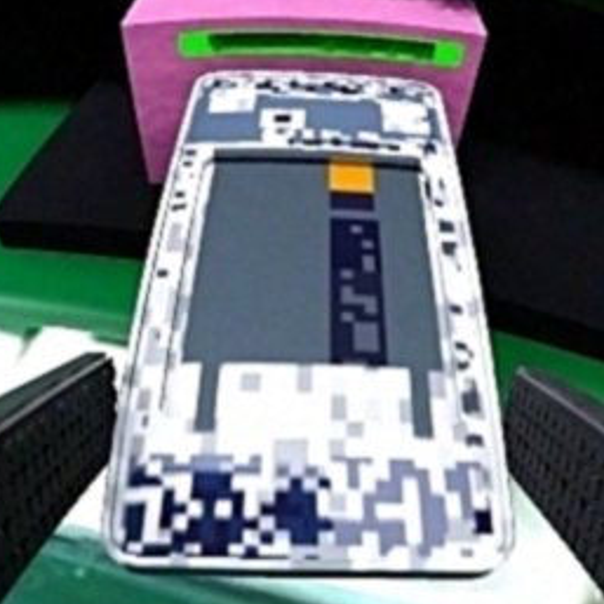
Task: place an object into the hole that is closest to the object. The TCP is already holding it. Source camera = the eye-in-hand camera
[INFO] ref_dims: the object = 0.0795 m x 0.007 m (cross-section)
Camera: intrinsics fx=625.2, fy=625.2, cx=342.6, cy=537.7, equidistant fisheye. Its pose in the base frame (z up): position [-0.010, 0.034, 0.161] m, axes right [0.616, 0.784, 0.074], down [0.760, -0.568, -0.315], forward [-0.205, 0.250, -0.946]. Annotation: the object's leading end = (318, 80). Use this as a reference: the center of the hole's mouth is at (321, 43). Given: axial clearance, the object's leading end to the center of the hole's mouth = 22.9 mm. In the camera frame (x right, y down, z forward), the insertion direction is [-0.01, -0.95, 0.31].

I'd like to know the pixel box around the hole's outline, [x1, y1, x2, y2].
[207, 34, 436, 61]
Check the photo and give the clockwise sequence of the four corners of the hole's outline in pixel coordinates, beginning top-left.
(207, 34), (436, 43), (432, 61), (208, 52)
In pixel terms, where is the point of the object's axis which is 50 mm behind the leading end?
(315, 165)
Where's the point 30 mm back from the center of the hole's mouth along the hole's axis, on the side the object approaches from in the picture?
(320, 81)
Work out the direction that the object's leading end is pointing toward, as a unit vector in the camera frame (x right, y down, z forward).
[-0.01, -0.95, 0.32]
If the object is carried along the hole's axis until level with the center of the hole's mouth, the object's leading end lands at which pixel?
(319, 51)
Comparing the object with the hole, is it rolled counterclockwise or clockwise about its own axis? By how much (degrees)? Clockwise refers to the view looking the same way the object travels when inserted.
Clockwise, 0.6°
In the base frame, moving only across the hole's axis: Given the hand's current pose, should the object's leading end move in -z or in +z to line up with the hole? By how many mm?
+z, 3.9 mm
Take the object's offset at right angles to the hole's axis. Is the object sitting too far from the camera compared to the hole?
Yes
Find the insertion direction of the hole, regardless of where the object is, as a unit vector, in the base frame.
[-0.79, 0.61, 0.00]
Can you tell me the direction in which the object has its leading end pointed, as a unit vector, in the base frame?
[-0.79, 0.61, 0.00]
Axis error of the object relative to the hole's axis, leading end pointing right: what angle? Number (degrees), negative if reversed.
0.1
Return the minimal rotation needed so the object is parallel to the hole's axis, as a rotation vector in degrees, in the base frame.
[0, 0, 0]
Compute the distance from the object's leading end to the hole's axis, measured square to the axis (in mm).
3.9 mm
